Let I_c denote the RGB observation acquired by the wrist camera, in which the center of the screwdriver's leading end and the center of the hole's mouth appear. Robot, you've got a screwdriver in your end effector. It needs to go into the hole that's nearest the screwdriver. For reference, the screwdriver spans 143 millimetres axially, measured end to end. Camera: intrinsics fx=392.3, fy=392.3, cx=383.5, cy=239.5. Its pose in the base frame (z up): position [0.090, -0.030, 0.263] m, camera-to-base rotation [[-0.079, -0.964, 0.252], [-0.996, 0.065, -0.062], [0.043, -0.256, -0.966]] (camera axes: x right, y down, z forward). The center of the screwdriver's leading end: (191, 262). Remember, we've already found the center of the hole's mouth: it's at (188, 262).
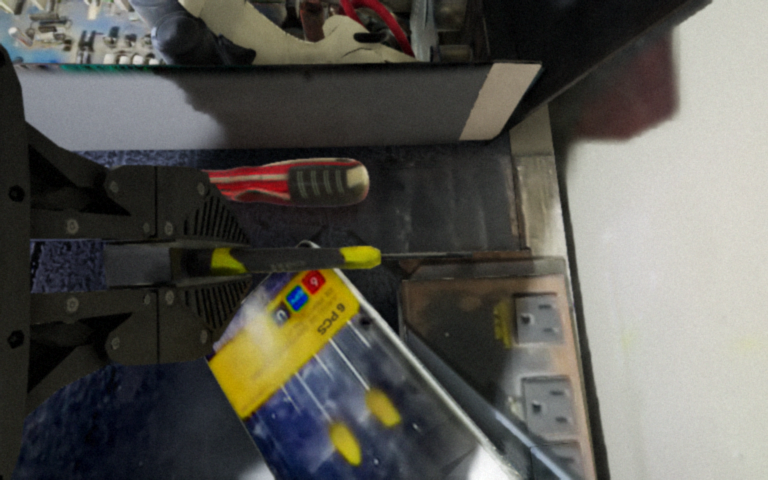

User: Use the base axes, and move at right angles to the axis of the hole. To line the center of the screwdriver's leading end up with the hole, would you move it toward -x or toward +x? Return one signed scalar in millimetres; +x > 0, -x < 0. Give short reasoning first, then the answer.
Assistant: Move toward the bottom of the picture ≈ -0.2 mm, along [-0.98, 0.03, -0.22]
Move away from the viewer ≈ -2.7 mm, along [0.22, -0.01, -0.98]
x: -0.2 × -0.98 + -2.7 × 0.22 = -0.4 mm
Final answer: -0.4

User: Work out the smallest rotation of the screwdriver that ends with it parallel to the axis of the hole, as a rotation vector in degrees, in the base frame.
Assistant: [0, 0, 1]

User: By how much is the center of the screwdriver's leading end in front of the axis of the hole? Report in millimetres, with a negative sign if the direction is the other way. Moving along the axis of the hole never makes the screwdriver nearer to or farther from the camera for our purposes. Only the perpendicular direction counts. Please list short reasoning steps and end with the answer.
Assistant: Leading end at (191, 262), hole at (188, 262)
Gap along the axis ≈ 0.6 mm
Pushed straight in, it lands at (190, 263)
Its miss has a component of 2.4 px away from the viewer
Scale that way ≈ 0.89 px/mm
Offset = 2.4 / 0.89 = 2.7 mm
Final answer: -2.7

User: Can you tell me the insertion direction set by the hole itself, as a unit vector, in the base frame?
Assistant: [0.03, 1.00, 0.00]

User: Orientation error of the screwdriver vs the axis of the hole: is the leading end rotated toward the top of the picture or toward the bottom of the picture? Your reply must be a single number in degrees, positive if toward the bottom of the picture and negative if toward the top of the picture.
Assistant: -1

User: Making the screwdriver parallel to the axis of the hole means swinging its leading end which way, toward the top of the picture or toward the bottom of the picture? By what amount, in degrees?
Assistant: 1° down

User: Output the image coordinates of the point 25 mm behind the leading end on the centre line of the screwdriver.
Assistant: (242, 261)

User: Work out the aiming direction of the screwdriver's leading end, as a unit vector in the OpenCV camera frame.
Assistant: [-1.00, 0.03, -0.05]

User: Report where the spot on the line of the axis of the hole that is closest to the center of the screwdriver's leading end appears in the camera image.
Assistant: (189, 262)
